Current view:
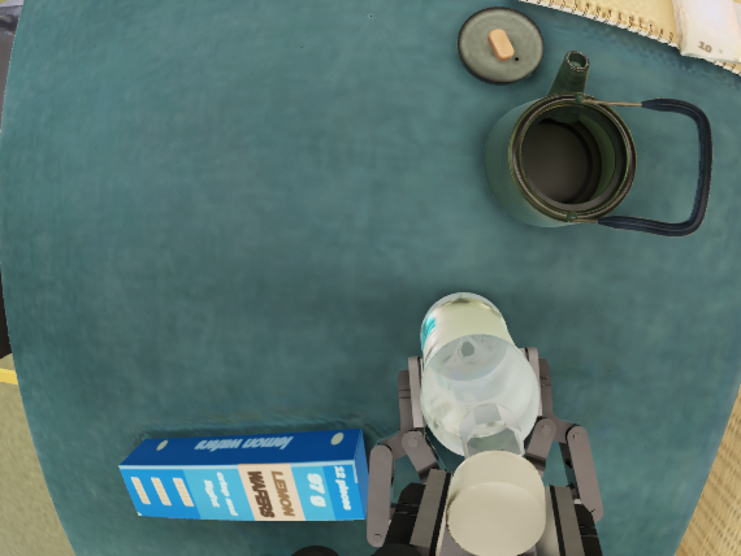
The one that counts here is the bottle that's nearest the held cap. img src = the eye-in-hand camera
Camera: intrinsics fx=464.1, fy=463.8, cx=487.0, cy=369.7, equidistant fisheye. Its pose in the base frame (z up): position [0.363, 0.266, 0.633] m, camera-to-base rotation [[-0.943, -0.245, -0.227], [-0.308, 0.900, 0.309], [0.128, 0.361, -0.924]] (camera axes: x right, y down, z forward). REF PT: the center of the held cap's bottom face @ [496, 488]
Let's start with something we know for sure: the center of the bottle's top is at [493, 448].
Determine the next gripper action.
Tilt the held cap's back end 9.2° right and 2.9° farther from the camera, pivoting on its leading end. Move the held cap 2.7 mm right and 4.8 mm farther from the camera. Then slide it straight on.
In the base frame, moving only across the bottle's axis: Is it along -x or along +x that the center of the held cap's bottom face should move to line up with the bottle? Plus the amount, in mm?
4.7 mm -x
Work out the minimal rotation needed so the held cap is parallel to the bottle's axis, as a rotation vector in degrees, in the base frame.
[2, -9, 0]
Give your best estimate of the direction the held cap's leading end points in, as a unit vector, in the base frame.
[-0.16, -0.04, -0.99]
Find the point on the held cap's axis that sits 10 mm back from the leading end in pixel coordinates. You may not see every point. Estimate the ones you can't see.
[495, 506]
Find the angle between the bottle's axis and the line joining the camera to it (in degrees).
32.0
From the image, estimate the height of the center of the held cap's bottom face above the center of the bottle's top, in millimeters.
32.1
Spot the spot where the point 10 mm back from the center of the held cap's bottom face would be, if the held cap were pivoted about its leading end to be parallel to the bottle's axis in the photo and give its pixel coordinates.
[501, 506]
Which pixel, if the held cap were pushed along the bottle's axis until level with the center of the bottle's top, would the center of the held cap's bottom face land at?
[484, 440]
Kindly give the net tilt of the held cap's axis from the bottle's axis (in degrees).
9.6
